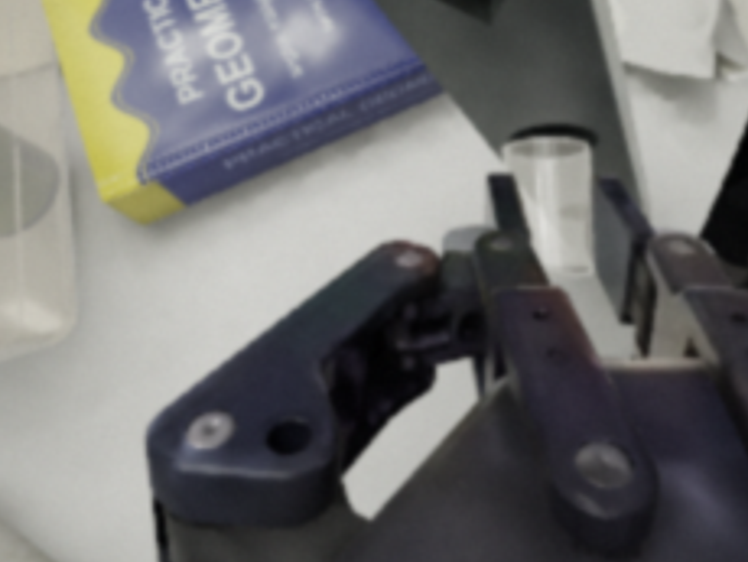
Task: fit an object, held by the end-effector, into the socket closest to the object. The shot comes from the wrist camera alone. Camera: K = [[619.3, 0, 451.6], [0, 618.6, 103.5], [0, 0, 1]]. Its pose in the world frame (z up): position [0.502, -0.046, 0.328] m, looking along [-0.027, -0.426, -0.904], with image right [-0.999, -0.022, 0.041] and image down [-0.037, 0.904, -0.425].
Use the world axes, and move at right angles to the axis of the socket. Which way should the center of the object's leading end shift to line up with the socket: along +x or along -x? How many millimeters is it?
2.1 mm -x

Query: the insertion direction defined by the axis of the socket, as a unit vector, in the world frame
[0.00, -1.00, 0.00]

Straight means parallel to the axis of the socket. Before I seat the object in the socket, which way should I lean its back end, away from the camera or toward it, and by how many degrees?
Toward the camera, by 6 degrees.

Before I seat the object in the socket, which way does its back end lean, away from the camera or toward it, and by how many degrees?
Away from the camera, by 6 degrees.

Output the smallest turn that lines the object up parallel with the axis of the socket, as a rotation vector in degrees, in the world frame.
[6, 0, -1]

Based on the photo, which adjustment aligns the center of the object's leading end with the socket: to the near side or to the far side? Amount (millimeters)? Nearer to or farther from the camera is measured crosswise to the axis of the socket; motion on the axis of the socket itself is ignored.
Unclear from this view: probably between 5.0 mm to the near side and 6.0 mm to the far side. I'd look again from closer, or from another side.
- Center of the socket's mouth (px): [552, 141]
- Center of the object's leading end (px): [545, 148]
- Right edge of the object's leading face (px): [589, 146]
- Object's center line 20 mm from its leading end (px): [549, 219]
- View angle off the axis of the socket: 68°
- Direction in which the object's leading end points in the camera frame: [0.01, -0.94, 0.33]
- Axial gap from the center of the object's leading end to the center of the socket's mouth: 2.0 mm
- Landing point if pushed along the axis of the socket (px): [545, 141]
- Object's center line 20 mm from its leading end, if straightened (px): [548, 218]
